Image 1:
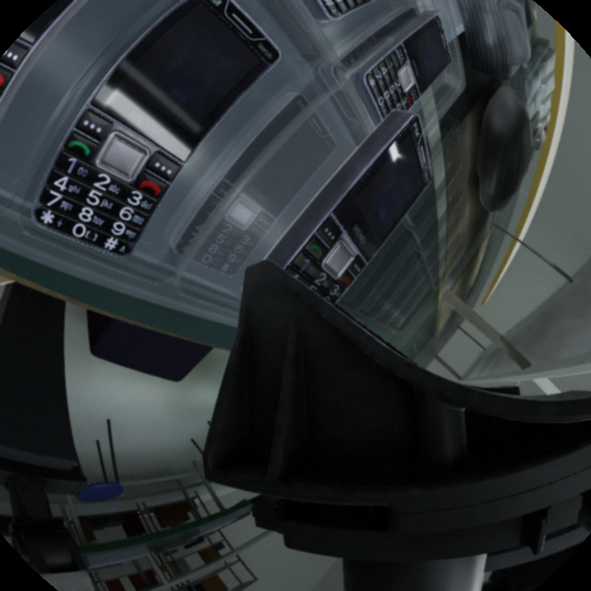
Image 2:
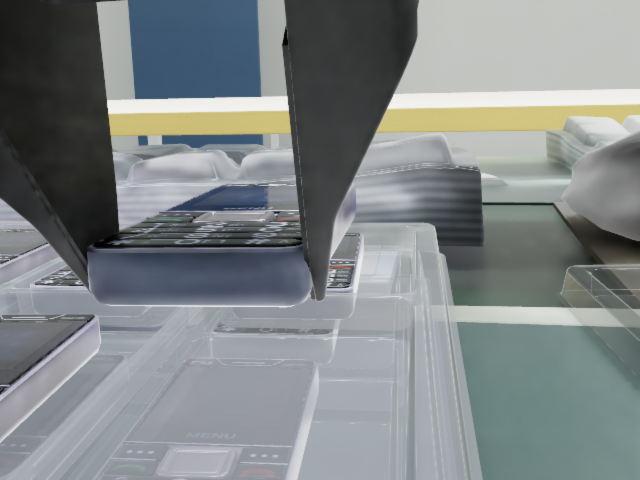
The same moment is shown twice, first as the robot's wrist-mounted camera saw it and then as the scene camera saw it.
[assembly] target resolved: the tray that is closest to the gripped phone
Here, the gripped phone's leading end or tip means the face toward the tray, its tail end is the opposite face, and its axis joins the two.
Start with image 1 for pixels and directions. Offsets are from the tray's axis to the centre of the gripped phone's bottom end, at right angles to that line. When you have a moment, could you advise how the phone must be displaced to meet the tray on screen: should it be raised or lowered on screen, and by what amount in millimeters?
Lowered, 12 mm
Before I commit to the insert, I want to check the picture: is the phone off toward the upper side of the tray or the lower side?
It's off toward the upper side in the picture.
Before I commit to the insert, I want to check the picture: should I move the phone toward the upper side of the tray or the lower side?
Move it toward the lower side in the picture.
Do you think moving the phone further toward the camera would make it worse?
Yes
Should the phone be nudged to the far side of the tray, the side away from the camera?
Yes
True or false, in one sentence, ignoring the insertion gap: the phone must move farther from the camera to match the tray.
True, it must move farther from the camera.
